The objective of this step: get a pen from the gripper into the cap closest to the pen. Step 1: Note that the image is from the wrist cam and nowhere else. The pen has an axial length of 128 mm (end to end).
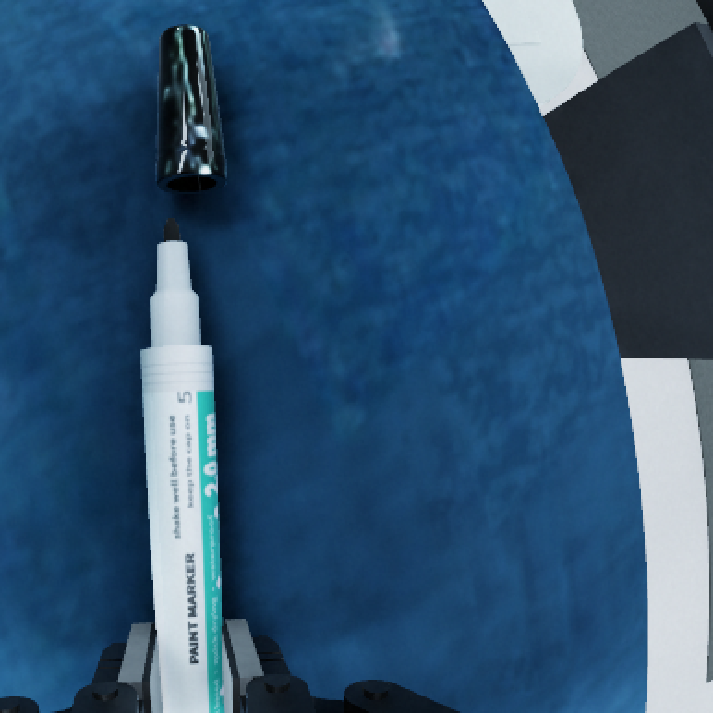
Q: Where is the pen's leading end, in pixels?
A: x=171, y=218
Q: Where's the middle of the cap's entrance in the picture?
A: x=191, y=184
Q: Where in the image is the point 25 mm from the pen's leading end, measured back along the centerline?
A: x=175, y=320
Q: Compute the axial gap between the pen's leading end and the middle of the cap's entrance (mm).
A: 8.0
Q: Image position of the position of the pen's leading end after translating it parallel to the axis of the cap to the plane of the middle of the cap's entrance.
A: x=169, y=187
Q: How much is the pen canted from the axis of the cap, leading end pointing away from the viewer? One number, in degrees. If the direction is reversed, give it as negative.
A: 1
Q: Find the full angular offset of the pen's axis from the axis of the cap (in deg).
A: 1
